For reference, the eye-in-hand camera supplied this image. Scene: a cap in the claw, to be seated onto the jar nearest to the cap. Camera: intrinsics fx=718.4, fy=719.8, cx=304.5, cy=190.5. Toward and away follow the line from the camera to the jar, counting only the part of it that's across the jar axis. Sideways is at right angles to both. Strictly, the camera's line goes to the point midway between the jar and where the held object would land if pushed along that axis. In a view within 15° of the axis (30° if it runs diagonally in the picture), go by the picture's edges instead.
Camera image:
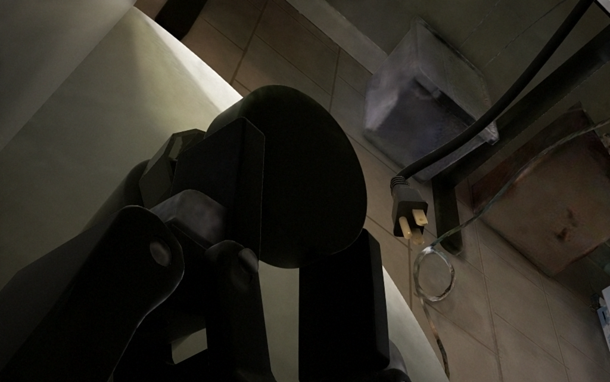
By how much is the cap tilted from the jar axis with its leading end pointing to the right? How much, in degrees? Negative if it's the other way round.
-11

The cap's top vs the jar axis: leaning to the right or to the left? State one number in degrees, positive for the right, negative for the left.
11

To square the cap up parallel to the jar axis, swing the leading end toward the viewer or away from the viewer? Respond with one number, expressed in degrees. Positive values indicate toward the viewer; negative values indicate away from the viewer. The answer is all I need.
12
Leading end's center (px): x=269, y=186
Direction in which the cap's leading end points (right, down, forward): [-0.69, 0.36, 0.63]
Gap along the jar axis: 7.7 mm
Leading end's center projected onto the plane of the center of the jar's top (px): x=250, y=204
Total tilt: 17°
